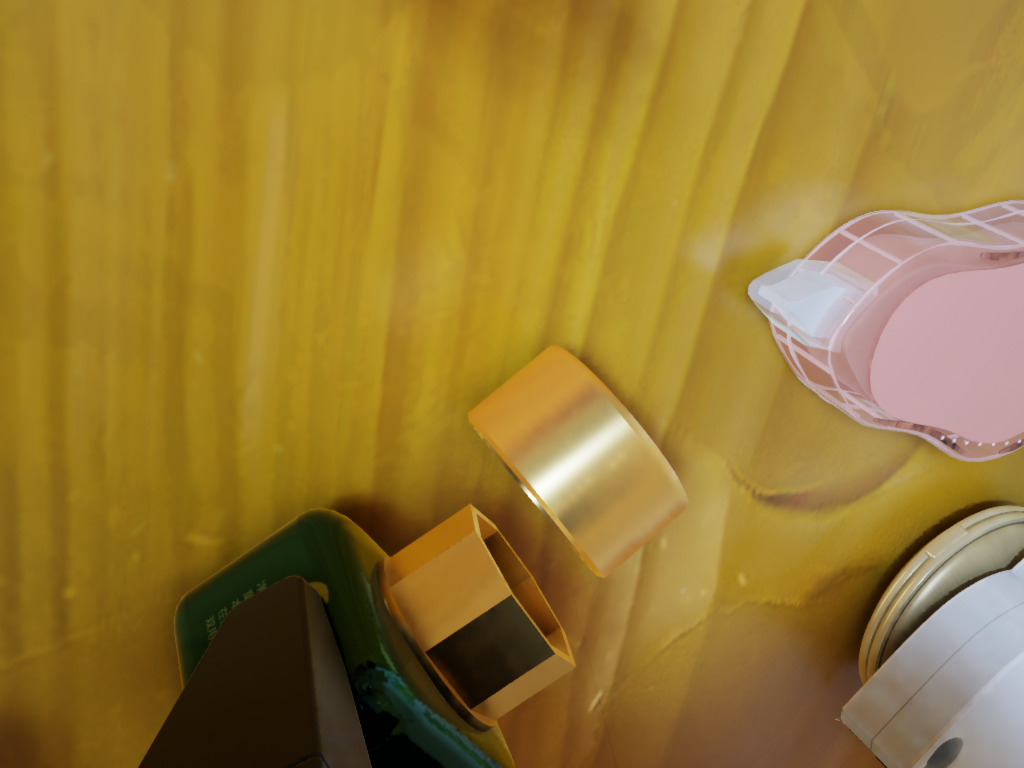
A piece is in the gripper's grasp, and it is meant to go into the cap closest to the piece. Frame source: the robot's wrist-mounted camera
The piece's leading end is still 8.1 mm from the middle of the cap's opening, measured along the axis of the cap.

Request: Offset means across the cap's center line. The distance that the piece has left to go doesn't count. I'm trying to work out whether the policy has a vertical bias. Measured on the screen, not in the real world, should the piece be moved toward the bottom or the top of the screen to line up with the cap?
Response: Top

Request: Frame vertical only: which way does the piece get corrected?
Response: Toward the top

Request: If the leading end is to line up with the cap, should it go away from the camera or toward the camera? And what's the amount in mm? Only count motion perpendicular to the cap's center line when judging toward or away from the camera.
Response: Hard to tell from this view: somewhere between 4.0 mm toward and 14.0 mm away. A closer look or another angle would help.

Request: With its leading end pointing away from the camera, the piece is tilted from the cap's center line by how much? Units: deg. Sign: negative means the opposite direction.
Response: -4.7

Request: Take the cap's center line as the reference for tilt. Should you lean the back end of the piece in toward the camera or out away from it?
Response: toward

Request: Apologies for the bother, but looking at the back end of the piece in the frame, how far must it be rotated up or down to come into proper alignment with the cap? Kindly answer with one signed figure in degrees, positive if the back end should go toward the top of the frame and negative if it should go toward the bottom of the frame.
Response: -5.4°

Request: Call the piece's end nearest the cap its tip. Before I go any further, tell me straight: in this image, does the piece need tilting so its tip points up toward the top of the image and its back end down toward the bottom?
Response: Yes
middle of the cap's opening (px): (532, 497)
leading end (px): (524, 582)
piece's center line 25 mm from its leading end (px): (370, 688)
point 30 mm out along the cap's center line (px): (369, 633)
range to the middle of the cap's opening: 15.5 cm
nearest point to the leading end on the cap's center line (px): (488, 534)
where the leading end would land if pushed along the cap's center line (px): (571, 543)
